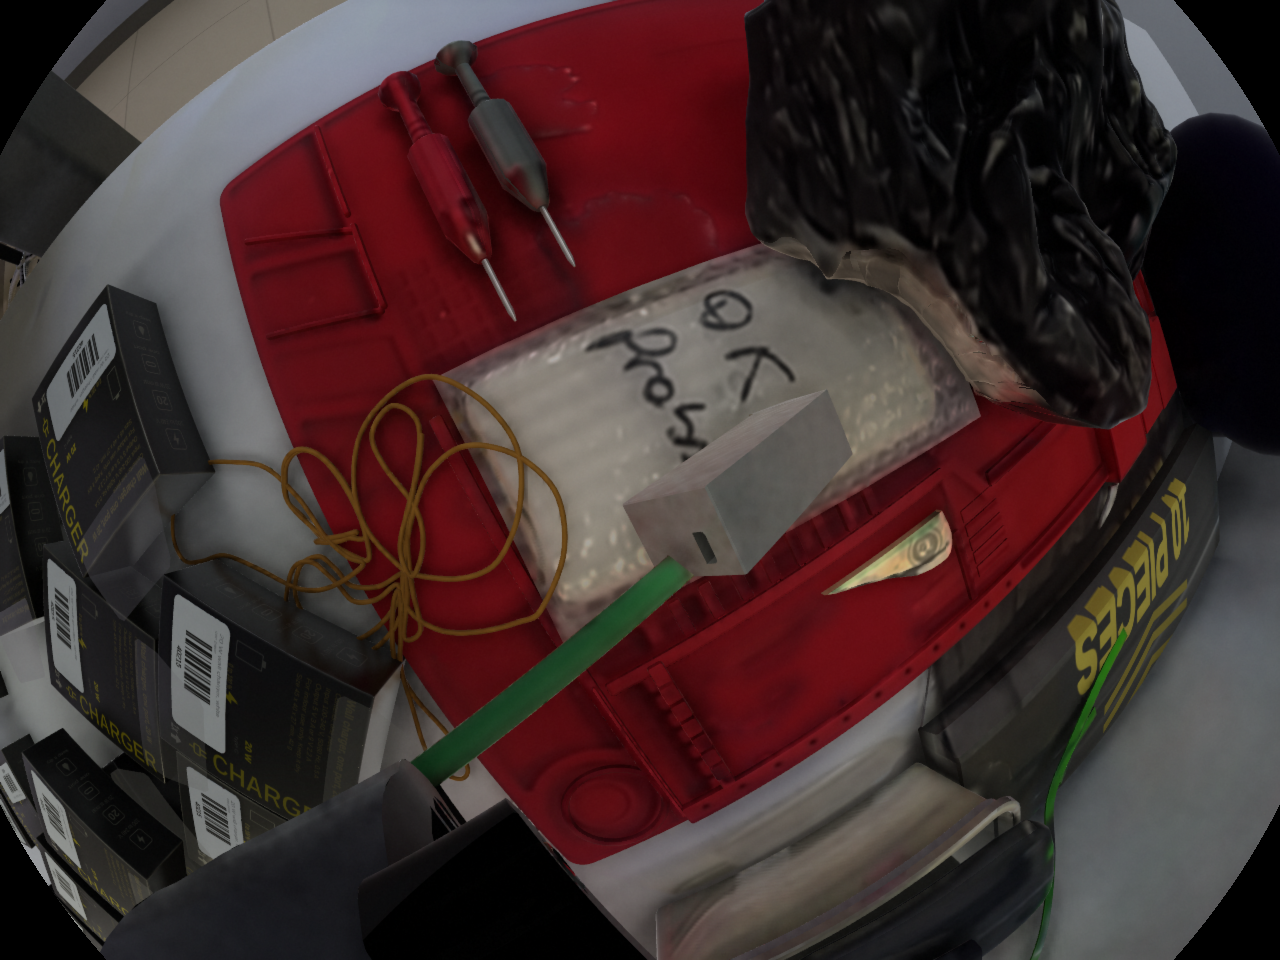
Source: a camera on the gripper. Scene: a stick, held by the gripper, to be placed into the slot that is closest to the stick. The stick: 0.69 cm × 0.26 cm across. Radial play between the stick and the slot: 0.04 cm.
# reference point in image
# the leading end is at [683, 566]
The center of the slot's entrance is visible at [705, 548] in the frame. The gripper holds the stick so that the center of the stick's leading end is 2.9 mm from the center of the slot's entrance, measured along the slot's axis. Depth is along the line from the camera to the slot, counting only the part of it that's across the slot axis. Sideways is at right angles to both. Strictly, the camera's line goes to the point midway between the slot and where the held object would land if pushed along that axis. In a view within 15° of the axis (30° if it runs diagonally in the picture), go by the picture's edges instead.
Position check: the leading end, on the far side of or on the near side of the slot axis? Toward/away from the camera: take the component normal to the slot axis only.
Far side
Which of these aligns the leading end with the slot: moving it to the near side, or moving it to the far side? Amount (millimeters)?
6.0 mm to the near side
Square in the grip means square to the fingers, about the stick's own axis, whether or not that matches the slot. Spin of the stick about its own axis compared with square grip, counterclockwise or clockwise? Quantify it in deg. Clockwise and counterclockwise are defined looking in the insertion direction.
25 degrees counterclockwise
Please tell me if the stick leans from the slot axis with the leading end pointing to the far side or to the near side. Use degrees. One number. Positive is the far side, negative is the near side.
1
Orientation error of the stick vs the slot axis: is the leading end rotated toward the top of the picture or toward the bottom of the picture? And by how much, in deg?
0 degrees
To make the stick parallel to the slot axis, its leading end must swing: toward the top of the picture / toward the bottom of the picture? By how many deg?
0 degrees
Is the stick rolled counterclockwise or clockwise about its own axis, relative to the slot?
Counterclockwise
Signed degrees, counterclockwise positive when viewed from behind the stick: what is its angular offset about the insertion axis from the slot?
+24
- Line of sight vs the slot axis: 51 degrees
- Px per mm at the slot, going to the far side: 3.0
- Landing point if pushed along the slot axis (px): [691, 558]
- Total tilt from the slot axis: 1 degree
